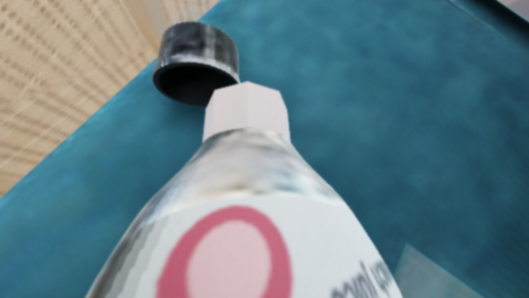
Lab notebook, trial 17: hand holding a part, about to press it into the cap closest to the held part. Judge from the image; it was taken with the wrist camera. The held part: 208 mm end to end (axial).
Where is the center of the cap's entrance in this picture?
(198, 88)
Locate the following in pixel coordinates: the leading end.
(247, 109)
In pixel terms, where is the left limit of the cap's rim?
(159, 85)
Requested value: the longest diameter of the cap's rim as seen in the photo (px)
77
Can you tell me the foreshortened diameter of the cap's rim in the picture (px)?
38
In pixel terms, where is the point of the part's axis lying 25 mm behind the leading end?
(247, 178)
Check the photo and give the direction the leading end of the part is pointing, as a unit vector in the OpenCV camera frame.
[-0.05, -0.89, 0.46]
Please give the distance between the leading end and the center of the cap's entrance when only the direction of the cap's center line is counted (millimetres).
14.2
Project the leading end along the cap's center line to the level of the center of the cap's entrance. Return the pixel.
(246, 74)
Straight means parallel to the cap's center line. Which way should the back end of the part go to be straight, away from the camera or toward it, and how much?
Away from the camera, 9 degrees.
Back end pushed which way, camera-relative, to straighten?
Away from the camera.
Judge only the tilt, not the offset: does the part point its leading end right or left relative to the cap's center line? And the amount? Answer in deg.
1° right
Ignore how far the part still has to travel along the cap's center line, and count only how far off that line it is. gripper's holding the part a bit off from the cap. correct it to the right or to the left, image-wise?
to the left
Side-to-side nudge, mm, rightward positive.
-18.0 mm
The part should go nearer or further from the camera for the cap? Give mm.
Further, 12.5 mm.
